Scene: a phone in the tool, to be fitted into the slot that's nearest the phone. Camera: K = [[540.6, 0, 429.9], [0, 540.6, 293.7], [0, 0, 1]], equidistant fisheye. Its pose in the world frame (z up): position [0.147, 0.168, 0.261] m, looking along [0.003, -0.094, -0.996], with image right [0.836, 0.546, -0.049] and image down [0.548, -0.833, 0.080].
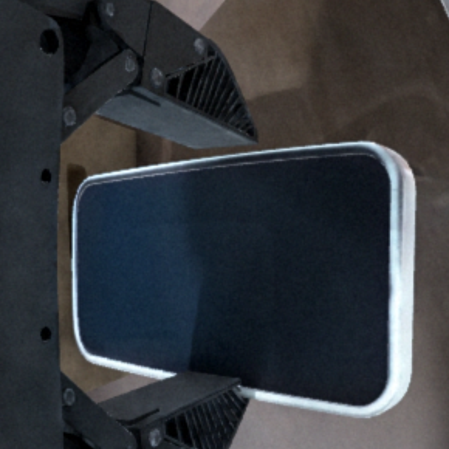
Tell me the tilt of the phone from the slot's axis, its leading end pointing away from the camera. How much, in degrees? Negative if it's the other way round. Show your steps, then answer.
If it were straight, the phone would be seen about 50° from end-on
It's seen about 33° from end-on
Its back end leans 50 - 33 = 17° closer to the camera, so its leading end points farther from the camera
Answer: 17
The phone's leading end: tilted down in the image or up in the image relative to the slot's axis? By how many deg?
up, 5°
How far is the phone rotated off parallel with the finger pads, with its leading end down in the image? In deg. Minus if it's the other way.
-1
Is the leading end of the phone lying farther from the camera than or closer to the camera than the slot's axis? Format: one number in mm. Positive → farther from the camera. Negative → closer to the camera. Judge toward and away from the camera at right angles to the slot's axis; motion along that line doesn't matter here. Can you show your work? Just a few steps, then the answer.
Leading end at [80, 269], slot at [80, 252]
Gap along the axis ≈ 6.3 mm
Pushed straight in, it lands at [70, 270]
Its miss has a component of 10.9 px closer to the camera
Scale that way ≈ 1.32 px/mm
Offset = 10.9 / 1.32 = 8.3 mm
Answer: -8.3
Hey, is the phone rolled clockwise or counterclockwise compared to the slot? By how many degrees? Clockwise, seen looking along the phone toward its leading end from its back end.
clockwise, 1°
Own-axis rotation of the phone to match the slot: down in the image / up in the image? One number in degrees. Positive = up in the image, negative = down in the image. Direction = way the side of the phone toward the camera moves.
-1
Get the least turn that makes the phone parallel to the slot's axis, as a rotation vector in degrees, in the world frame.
[-11, 14, 6]
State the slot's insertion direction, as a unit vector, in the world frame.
[-0.79, -0.61, 0.00]
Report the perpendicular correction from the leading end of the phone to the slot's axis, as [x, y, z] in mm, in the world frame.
[-4.8, 6.3, -7.9]
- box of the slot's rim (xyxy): [66, 162, 98, 344]
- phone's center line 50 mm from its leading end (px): [147, 271]
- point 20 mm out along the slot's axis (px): [112, 248]
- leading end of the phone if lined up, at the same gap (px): [89, 251]
